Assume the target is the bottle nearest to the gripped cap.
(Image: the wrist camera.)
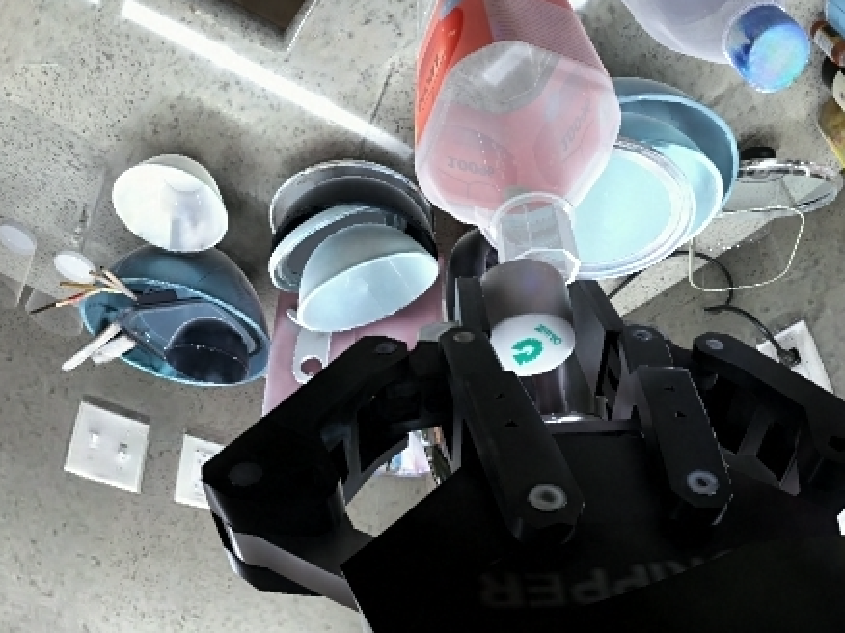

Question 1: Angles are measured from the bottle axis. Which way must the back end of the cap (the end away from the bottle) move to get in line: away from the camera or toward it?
Away from the camera
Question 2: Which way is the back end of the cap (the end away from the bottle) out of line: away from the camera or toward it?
Toward it
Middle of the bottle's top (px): (540, 272)
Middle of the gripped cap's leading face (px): (519, 296)
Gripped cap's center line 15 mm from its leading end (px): (524, 327)
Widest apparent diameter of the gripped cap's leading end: 96 px
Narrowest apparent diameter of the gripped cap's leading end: 71 px
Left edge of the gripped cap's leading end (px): (472, 304)
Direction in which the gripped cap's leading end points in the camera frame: [0.00, -0.59, 0.81]
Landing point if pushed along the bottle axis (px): (517, 280)
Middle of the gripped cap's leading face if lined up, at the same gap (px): (543, 288)
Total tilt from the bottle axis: 14 degrees
